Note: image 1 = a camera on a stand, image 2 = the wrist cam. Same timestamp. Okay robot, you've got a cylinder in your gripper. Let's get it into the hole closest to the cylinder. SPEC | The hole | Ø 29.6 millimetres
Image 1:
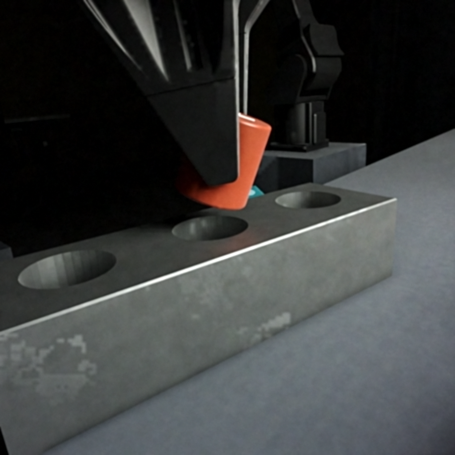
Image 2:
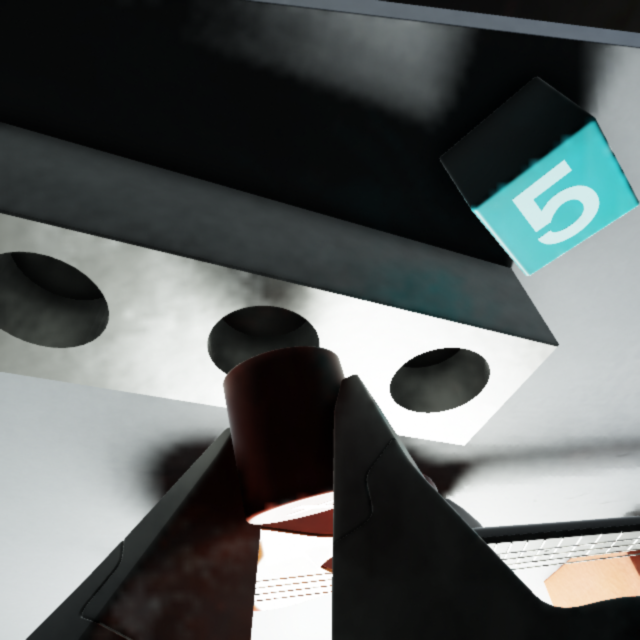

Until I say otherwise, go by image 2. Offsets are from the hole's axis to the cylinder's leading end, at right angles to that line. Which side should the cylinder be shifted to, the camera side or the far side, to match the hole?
The far side, 3.0 mm.
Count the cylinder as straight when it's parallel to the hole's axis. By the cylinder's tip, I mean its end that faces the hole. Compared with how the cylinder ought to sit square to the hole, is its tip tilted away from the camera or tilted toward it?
Toward it
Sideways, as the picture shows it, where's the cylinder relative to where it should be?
Too far right
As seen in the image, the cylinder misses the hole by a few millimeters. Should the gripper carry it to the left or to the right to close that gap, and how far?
To the left, 4.6 mm
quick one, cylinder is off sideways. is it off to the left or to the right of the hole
to the right
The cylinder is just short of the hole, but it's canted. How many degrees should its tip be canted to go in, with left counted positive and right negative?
-12°
